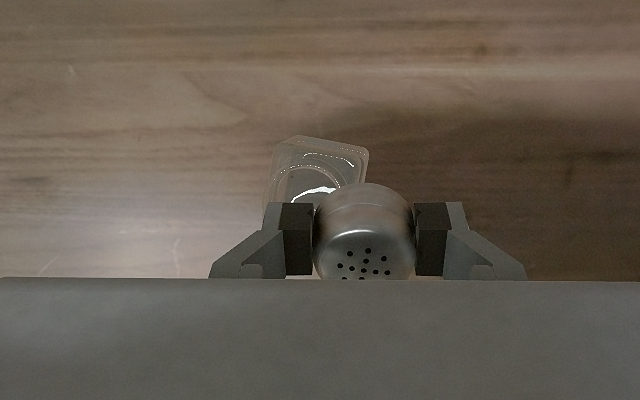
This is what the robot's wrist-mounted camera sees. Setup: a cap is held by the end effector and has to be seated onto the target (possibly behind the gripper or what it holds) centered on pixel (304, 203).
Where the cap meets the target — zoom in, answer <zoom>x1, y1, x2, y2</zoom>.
<zoom>160, 60, 480, 380</zoom>
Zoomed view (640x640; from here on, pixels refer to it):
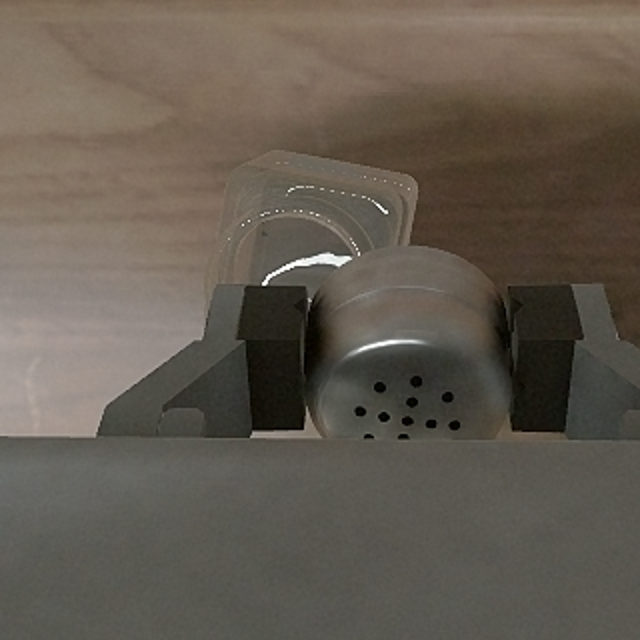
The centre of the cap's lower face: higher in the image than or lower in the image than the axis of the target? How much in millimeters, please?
lower, 5 mm
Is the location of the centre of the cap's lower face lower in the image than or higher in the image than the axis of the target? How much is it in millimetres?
lower, 5 mm
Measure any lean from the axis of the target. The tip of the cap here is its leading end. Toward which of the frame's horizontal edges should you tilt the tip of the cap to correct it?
Toward the bottom edge
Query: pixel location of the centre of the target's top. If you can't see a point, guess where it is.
[289, 287]
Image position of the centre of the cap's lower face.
[406, 330]
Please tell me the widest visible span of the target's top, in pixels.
173 px
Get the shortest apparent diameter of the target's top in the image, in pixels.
168 px
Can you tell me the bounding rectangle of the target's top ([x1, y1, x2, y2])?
[203, 200, 375, 372]
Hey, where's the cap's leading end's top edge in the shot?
[408, 245]
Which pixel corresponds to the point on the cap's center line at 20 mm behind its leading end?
[407, 410]
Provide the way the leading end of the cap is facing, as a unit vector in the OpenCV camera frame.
[0.06, -0.55, 0.83]
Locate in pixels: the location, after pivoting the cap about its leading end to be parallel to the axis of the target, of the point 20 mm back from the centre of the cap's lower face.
[405, 353]
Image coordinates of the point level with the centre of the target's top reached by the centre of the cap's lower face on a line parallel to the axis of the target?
[407, 318]
